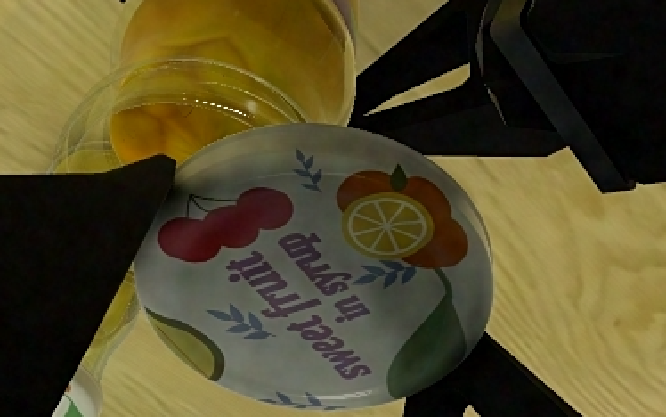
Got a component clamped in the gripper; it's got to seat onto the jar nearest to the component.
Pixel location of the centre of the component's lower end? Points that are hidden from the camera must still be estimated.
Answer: (312, 273)
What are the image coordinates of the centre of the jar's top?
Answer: (188, 216)
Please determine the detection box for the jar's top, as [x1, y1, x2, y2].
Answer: [51, 92, 325, 309]
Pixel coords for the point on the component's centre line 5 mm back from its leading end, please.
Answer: (309, 293)
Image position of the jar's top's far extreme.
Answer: (177, 306)
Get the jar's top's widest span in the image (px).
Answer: 283
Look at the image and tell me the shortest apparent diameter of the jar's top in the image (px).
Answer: 208
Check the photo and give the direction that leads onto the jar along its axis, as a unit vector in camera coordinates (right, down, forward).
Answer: [0.10, -0.69, 0.72]
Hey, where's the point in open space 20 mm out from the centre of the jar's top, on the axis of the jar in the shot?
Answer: (165, 289)
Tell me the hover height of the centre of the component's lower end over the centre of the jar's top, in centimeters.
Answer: 1.5
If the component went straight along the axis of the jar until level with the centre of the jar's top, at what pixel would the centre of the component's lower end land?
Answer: (317, 216)
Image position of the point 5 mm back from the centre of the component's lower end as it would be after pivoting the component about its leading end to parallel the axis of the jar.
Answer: (310, 294)
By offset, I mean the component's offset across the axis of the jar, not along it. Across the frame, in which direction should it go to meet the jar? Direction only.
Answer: left
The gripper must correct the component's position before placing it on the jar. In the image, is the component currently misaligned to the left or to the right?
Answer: To the right
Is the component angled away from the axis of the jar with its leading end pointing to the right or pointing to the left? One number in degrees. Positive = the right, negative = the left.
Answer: 1
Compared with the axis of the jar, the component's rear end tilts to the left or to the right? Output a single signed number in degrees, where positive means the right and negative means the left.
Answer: -1
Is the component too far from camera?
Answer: No
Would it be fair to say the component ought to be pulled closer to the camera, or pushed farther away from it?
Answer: pushed
